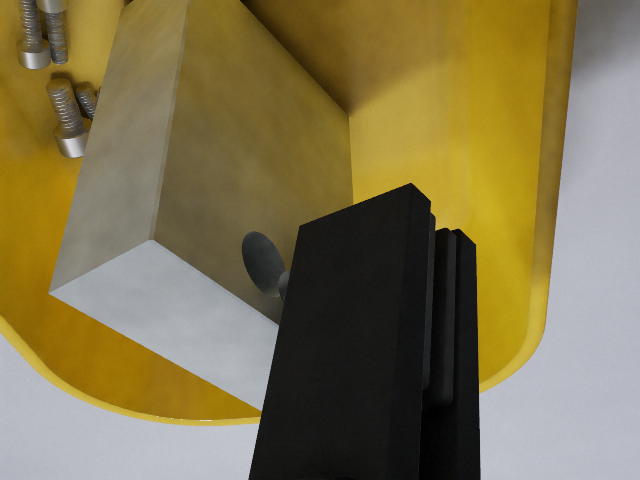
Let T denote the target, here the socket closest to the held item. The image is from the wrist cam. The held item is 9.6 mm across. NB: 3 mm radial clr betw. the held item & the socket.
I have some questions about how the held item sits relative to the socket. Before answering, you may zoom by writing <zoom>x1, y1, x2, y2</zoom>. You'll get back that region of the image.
<zoom>160, 200, 370, 410</zoom>
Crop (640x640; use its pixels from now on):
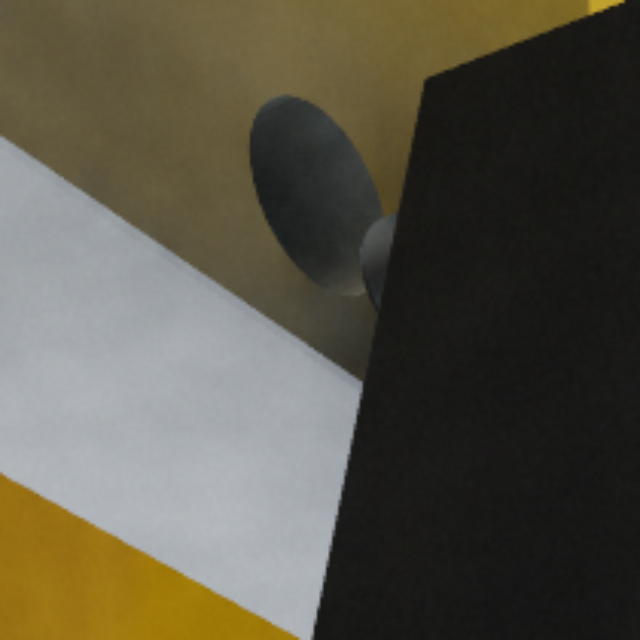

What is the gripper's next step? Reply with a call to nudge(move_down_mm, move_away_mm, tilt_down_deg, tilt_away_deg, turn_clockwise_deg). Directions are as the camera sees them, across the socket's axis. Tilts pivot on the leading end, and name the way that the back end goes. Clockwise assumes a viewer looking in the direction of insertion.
nudge(-8.2, -1.3, 0, 4, 0)
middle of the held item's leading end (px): (400, 283)
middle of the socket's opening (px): (319, 194)
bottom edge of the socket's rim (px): (363, 293)
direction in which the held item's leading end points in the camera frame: [-0.77, 0.37, 0.51]
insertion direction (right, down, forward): [-0.81, 0.37, 0.45]
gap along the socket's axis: 2.4 mm
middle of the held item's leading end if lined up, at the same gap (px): (345, 183)
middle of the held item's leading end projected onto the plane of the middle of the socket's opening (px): (374, 294)
